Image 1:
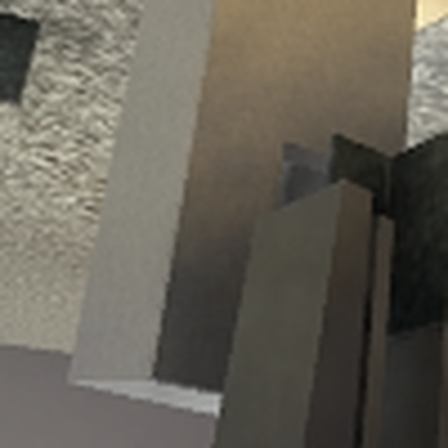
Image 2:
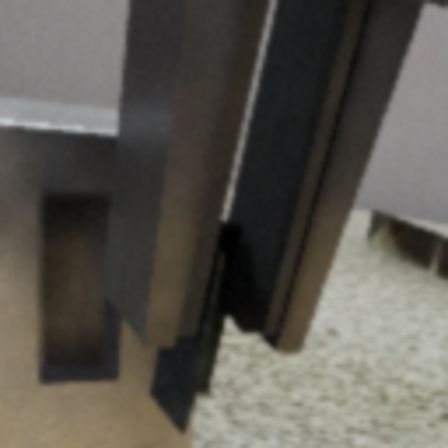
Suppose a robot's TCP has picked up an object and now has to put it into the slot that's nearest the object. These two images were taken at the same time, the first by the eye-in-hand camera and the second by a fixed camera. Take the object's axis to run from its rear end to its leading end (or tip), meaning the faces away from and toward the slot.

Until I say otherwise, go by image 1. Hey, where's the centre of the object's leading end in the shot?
(353, 240)

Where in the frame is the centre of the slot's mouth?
(310, 249)

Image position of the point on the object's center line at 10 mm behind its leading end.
(411, 217)

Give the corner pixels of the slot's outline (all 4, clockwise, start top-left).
(284, 140), (357, 165), (335, 357), (256, 340)

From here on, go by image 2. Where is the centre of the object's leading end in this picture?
(194, 309)

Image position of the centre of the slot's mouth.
(82, 292)

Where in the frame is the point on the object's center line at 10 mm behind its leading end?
(225, 342)

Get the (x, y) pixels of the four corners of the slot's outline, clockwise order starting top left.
(39, 189), (127, 195), (118, 380), (39, 384)

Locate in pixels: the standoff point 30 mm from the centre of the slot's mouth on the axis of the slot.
(165, 364)

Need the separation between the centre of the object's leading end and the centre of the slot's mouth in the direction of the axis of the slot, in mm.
20.5

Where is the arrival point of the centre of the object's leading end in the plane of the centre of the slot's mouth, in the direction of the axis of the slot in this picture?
(135, 266)

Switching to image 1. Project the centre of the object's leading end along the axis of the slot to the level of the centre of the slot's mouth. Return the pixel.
(255, 262)

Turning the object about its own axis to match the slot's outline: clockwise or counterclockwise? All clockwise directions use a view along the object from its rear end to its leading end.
counterclockwise

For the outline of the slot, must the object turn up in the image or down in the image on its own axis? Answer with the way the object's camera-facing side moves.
down

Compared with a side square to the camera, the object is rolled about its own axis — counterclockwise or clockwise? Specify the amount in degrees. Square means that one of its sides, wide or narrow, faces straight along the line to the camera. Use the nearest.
35° clockwise

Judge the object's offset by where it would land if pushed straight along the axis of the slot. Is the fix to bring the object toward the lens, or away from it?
Away from the lens, 9.1 mm.

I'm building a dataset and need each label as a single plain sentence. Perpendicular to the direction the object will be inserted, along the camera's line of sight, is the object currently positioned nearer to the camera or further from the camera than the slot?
It is positioned nearer to the camera.

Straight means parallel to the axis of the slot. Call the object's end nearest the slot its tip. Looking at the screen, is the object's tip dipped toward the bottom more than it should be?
Yes

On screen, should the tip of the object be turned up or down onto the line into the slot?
up

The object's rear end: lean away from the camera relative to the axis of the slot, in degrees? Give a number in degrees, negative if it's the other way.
+3
